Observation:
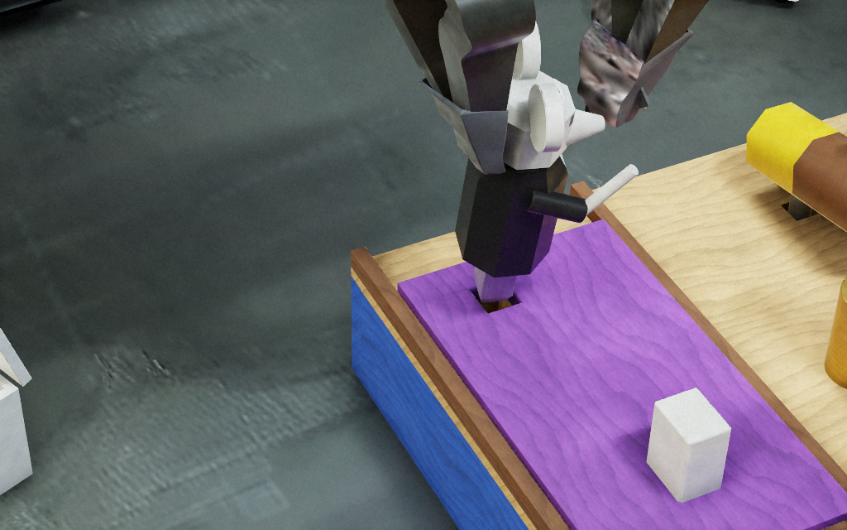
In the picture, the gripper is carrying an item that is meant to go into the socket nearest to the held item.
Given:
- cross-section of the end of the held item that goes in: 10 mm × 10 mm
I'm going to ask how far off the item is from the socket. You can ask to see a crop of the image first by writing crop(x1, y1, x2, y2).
crop(380, 190, 570, 380)
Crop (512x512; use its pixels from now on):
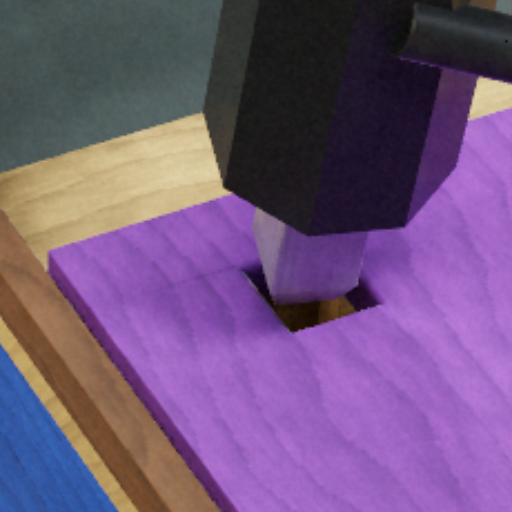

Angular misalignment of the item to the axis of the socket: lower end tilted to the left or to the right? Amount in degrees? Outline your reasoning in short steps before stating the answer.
Lower end at (299, 278)
30 mm back along its center line: (336, 105)
If it were straight, that would be at (311, 70)
The difference has a component of 27.3 px to the right
At about 9.27 px/mm, that's 27.3 / 9.27 = 2.9 mm
Its upper end leans asin(2.9 / 30) = 6° that way, so its lower end points to the left
=> Left, 6°

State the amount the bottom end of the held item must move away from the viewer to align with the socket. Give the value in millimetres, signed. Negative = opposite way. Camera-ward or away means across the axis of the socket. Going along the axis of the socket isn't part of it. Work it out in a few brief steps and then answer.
Lower end at (299, 278), socket at (311, 283)
Gap along the axis ≈ 1.6 mm
Pushed straight in, it lands at (298, 289)
Its miss has a component of 6.0 px toward the viewer
Scale that way ≈ 5.87 px/mm
Offset = 6.0 / 5.87 = 1.0 mm
=> 1.0

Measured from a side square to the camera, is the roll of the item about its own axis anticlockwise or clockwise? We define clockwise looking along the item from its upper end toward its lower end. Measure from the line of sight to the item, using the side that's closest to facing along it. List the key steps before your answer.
Across its lower end, its midline runs from (264, 281) to (334, 275)
Square to the camera, that would run from (264, 271) to (335, 286)
So it's rolled about 22° anticlockwise
=> Anticlockwise

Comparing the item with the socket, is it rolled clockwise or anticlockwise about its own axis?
Clockwise

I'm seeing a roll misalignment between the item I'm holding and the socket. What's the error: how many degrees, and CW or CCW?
14° CW

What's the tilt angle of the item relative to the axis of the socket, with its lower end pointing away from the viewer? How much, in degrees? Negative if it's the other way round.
10
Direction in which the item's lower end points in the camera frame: [-0.11, 0.63, 0.77]
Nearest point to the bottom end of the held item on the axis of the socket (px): (312, 273)
